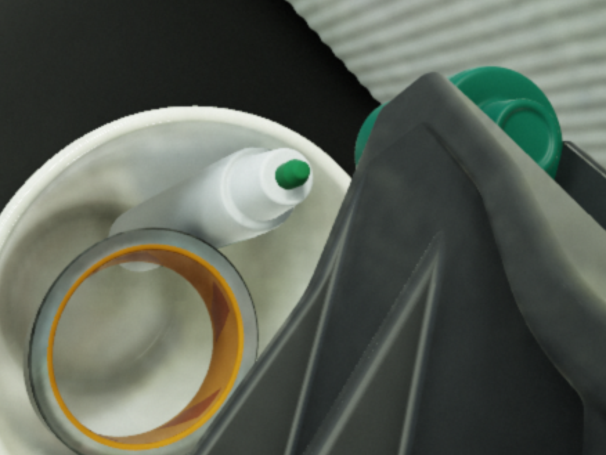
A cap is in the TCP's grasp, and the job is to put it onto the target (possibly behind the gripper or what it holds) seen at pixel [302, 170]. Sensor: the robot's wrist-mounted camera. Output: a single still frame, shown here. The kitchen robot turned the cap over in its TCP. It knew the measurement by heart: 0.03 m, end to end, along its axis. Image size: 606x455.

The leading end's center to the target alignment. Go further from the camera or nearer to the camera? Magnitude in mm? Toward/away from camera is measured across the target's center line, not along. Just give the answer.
further, 1.7 mm
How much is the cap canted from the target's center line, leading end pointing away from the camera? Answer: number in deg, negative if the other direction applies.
0
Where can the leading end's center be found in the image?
[407, 157]
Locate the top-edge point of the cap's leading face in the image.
[396, 98]
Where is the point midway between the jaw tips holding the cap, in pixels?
[475, 123]
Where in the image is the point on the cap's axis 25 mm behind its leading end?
[503, 137]
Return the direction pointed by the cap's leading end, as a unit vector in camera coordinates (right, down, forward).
[-0.46, 0.18, 0.87]
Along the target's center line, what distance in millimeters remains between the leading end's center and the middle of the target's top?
43.4 mm
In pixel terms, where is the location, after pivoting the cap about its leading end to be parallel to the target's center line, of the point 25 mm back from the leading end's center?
[504, 141]
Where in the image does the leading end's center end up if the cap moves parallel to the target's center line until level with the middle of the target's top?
[294, 176]
